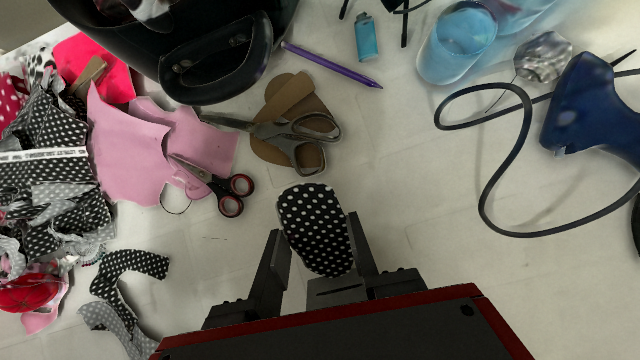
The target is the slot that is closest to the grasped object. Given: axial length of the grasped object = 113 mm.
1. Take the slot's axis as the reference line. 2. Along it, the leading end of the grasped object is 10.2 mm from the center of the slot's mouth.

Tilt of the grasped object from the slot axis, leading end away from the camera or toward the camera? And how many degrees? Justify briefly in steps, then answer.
Leading end at (336, 277)
50 mm back along its center line: (322, 243)
If it were straight, that would be at (318, 239)
The difference has a component of 4.9 px toward the camera
At about 0.78 px/mm, that's 4.9 / 0.78 = 6.3 mm
Its tail end leans asin(6.3 / 50) = 7° that way, so its leading end points away from the camera
Final answer: 7 deg away
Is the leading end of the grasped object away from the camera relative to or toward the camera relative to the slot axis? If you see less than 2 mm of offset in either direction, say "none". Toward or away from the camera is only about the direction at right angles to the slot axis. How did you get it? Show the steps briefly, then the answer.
Leading end at (336, 277), slot at (338, 290)
Gap along the axis ≈ 10.2 mm
Pushed straight in, it lands at (339, 283)
Its miss has a component of 5.1 px away from the camera
Scale that way ≈ 0.9 px/mm
Offset = 5.1 / 0.9 = 5.7 mm
Final answer: Away
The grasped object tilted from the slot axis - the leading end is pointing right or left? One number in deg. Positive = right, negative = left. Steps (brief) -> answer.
Leading end at (336, 277)
50 mm back along its center line: (322, 243)
If it were straight, that would be at (318, 239)
The difference has a component of 2.2 px right
At about 1.18 px/mm, that's 2.2 / 1.18 = 1.9 mm
Its tail end leans asin(1.9 / 50) = 2° that way, so its leading end points left
Final answer: -2
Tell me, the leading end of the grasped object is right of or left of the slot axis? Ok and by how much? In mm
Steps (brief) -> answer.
Leading end at (336, 277), slot at (338, 290)
Gap along the axis ≈ 10.2 mm
Pushed straight in, it lands at (339, 283)
Its miss has a component of 2.9 px right
Scale that way ≈ 1.04 px/mm
Offset = 2.9 / 1.04 = 2.8 mm
Final answer: 2.8 mm right
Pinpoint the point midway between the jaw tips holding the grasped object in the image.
(317, 234)
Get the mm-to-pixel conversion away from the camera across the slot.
0.9
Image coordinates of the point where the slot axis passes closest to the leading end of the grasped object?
(335, 283)
